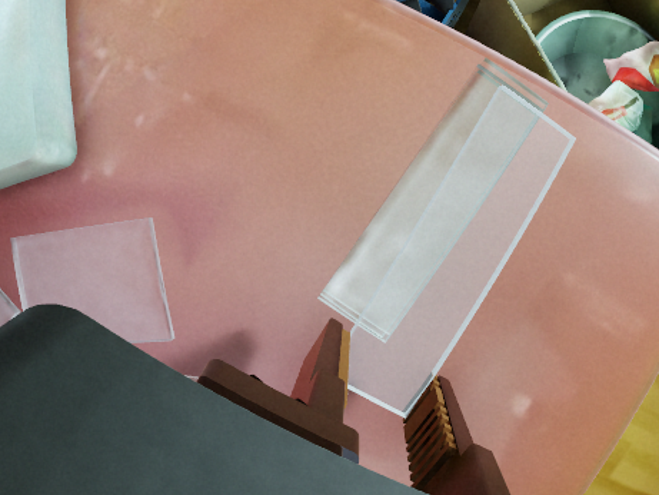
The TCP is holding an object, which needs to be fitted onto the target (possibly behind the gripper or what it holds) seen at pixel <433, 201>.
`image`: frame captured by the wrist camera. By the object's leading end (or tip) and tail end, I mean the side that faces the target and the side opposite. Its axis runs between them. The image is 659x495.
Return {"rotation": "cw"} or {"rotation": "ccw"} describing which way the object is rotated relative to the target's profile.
{"rotation": "ccw"}

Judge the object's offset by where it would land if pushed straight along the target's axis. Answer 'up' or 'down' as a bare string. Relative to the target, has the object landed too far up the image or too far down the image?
down

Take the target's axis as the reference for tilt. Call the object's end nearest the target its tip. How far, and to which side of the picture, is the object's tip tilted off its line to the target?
6° to the left

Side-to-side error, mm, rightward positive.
3.7 mm
